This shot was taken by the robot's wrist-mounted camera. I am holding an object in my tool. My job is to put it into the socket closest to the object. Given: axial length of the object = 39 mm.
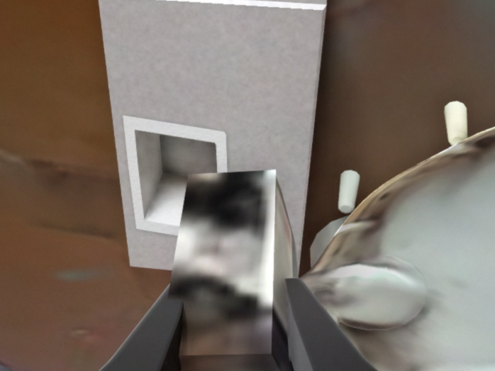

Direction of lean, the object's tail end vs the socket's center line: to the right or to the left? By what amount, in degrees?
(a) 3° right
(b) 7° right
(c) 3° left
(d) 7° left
b

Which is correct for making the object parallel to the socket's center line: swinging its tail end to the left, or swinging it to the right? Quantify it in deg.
7° left

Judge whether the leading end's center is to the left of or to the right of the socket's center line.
Right

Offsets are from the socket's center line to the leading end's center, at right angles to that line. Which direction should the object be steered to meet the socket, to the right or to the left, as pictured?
It should be steered to the left.

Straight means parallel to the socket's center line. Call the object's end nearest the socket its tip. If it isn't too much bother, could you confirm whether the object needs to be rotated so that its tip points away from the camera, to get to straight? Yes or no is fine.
Yes

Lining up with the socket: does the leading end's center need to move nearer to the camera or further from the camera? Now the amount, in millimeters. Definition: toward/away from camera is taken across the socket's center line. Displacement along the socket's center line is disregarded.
19.8 mm further

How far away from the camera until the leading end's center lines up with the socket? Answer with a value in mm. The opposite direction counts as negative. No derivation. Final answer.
19.8

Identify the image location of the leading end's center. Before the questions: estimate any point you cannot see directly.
(246, 214)

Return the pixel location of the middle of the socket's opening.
(178, 183)

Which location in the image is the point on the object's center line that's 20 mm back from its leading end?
(242, 295)

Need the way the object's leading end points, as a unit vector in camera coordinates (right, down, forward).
[0.04, -0.72, 0.69]

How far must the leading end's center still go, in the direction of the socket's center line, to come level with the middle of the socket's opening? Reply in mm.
28.9 mm

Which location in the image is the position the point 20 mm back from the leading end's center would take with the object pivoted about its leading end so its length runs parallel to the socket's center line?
(234, 282)

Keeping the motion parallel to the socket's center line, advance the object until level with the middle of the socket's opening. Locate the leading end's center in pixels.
(258, 141)
